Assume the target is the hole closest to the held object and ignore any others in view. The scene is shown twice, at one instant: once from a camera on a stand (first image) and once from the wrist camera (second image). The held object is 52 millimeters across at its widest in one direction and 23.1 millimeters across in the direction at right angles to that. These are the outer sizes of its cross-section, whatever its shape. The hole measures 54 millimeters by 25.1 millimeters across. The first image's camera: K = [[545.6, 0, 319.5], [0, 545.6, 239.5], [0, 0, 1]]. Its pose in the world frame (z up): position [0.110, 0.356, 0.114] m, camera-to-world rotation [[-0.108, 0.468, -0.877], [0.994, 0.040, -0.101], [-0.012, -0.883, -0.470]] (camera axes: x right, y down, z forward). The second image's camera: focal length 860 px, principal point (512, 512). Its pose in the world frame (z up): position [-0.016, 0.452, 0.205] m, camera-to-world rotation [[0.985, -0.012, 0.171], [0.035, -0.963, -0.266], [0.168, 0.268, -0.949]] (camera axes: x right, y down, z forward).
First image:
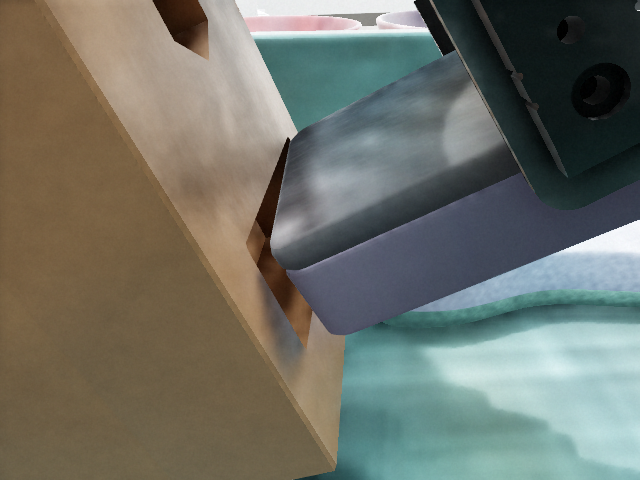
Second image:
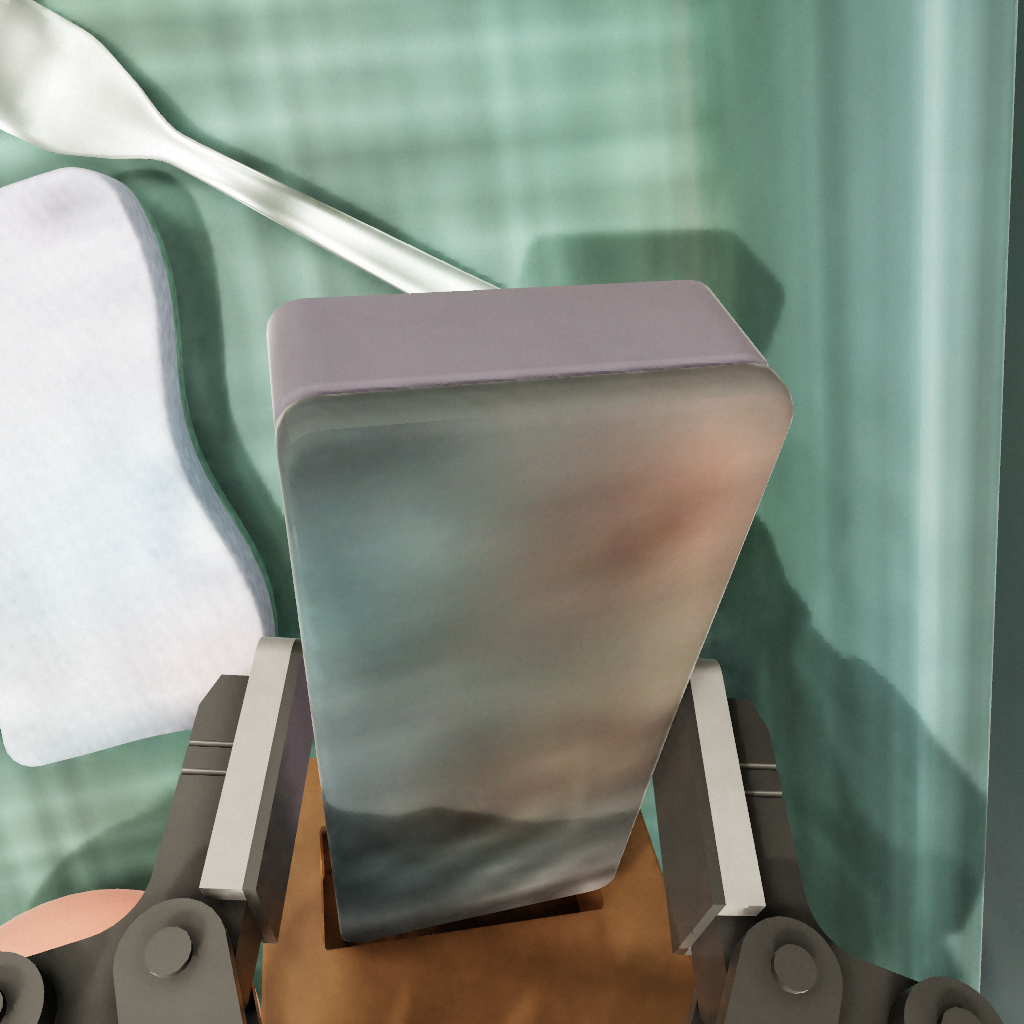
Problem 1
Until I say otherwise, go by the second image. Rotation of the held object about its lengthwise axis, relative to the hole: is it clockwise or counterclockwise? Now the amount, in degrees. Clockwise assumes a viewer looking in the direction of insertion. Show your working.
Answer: Across its leading end, its midline runs from (340, 886) to (589, 835)
Matched to the hole, that would run from (340, 878) to (591, 841)
So it's rolled about 3° counterclockwise
=> counterclockwise, 3 degrees

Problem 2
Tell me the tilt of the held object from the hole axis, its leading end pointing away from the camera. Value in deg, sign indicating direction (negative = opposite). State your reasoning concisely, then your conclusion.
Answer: If it were straight, the held object would be seen about 30° from end-on
It's seen about 24° from end-on
Its rear end leans 30 - 24 = 6° toward the camera, so its leading end points away from the camera
=> 6

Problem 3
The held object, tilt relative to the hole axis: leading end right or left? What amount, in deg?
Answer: 0 degrees
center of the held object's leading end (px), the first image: (305, 225)
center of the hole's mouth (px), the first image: (295, 227)
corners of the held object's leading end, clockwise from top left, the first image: (287, 137), (332, 208), (328, 340), (263, 252)
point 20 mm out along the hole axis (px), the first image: (380, 197)
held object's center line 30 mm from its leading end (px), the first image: (433, 166)
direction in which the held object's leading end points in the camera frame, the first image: [-0.87, 0.39, 0.29]
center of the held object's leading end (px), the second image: (469, 859)
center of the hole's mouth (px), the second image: (459, 866)
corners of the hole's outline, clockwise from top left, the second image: (319, 826), (574, 796), (606, 908), (322, 950)
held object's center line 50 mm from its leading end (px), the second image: (485, 719)
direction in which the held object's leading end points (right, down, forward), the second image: [-0.09, 0.72, 0.69]
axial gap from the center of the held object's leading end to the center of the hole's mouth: 2.8 mm
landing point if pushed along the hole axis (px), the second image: (468, 867)
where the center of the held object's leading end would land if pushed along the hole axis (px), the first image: (294, 229)
